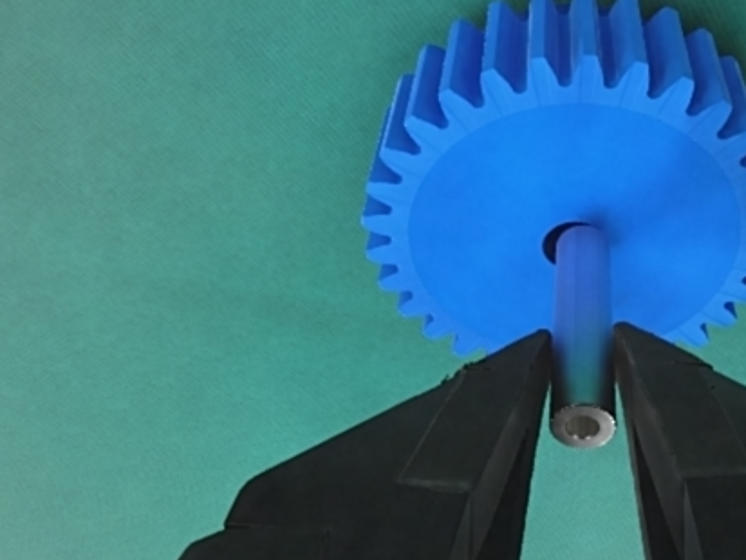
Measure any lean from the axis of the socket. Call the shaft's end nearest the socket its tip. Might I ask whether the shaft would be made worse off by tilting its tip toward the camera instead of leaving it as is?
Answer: No
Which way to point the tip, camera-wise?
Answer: Toward the camera.
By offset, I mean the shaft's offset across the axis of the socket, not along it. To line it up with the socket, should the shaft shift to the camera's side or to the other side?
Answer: the other side
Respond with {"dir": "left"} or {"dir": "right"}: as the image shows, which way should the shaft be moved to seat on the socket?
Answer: {"dir": "left"}
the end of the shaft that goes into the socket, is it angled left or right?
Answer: right
